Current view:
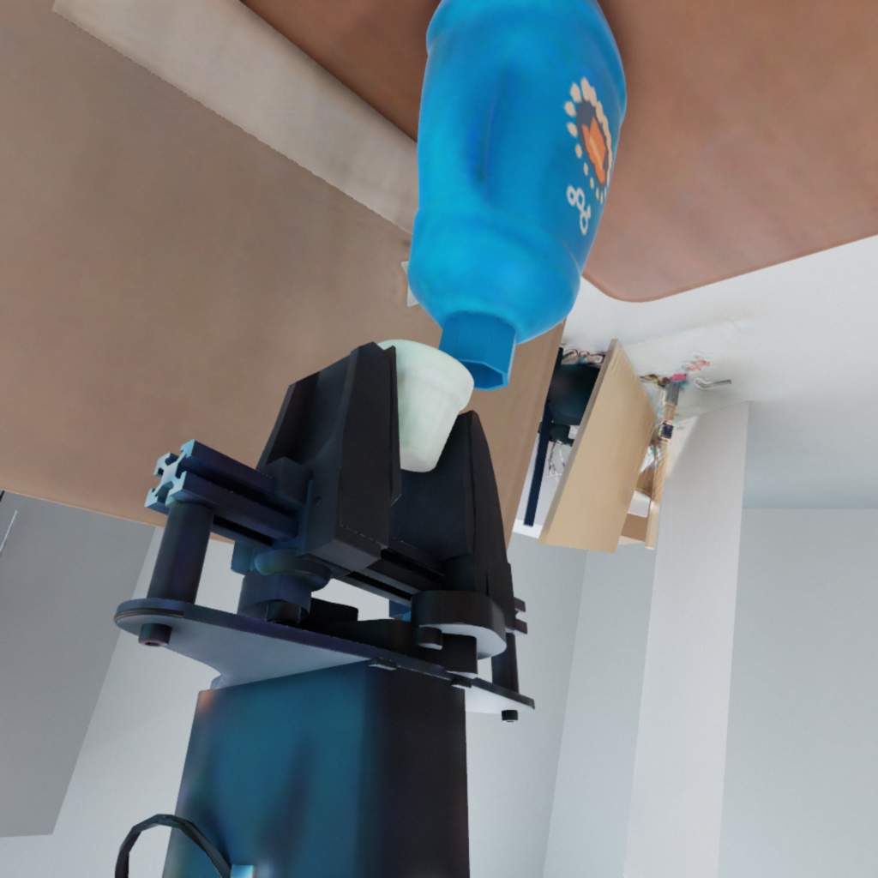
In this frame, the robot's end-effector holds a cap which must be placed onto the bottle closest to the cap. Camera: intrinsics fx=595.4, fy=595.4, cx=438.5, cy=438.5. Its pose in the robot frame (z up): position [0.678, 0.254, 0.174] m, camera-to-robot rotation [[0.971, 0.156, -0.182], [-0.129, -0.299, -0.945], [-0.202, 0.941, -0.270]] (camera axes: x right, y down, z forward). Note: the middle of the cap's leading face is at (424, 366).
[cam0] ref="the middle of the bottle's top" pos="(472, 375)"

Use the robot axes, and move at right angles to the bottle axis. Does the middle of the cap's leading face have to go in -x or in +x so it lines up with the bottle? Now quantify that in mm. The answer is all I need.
+x, 9.6 mm
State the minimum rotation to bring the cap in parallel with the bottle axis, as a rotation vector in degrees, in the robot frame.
[3, 6, 0]
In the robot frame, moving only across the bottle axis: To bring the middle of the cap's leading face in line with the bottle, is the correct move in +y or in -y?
-y
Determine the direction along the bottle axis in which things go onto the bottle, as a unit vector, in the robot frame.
[0.00, 0.00, -1.00]
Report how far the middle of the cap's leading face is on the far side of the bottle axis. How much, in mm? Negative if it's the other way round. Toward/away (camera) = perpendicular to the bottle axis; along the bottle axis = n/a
-12.7
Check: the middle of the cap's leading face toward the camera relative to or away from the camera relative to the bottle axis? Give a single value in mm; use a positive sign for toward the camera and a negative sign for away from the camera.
12.7
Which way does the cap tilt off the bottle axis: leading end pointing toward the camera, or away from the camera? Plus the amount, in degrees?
away, 2 deg
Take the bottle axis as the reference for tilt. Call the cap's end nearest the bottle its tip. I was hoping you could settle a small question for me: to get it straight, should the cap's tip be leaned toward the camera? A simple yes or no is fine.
Yes
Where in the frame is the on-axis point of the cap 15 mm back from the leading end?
(404, 422)
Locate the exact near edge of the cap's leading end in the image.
(427, 343)
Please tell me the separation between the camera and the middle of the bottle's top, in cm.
15.9 cm
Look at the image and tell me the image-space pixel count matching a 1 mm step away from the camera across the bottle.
1.4
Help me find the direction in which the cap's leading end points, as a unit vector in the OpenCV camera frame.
[0.31, -0.90, 0.30]
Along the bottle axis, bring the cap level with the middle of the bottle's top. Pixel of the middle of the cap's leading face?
(429, 345)
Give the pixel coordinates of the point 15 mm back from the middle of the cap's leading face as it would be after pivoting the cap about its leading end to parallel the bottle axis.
(410, 424)
